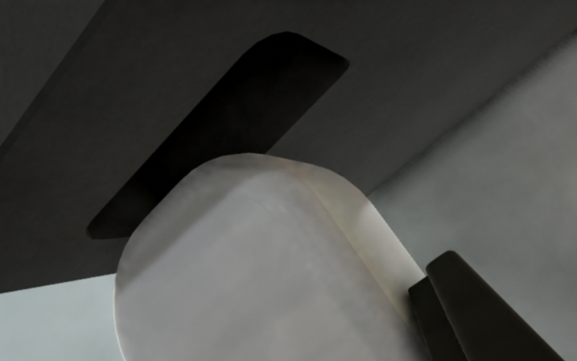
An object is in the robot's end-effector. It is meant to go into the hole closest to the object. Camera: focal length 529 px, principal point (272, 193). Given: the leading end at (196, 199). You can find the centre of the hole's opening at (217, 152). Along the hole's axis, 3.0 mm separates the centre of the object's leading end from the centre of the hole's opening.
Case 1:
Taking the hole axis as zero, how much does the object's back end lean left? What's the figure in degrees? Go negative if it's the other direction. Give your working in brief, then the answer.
Leading end at (196, 199)
20 mm back along its center line: (258, 305)
If it were straight, that would be at (260, 306)
The difference has a component of 0.9 px left
At about 6.81 px/mm, that's 0.9 / 6.81 = 0.1 mm
Its back end leans asin(0.1 / 20) = 0° that way
Final answer: 0
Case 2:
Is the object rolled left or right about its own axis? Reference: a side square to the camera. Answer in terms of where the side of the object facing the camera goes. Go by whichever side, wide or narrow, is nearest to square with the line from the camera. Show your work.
Across its leading end, its midline runs from (157, 239) to (240, 155)
Square to the camera, that would run from (136, 233) to (254, 166)
So it's rolled about 33° left
Final answer: left
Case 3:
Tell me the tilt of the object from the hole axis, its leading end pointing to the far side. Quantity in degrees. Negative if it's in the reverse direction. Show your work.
If it were straight, the object would be seen about 68° from end-on
It's seen about 64° from end-on
Its back end leans 68 - 64 = 4° to the near side, so its leading end points to the far side
Final answer: 4
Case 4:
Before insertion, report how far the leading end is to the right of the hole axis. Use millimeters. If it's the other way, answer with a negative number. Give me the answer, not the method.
-6.7
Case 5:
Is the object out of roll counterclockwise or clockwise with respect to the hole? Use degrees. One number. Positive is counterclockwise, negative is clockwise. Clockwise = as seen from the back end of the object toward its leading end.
-1
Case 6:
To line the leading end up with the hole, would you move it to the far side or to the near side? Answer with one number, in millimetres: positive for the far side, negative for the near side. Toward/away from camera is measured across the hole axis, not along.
-4.7
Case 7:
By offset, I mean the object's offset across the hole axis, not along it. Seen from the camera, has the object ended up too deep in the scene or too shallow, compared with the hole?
Too deep
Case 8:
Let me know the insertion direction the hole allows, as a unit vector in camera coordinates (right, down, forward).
[-0.52, -0.79, 0.31]
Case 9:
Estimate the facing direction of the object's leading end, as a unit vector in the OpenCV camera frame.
[-0.51, -0.78, 0.37]
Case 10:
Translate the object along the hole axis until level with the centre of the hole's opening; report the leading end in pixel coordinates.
(187, 184)
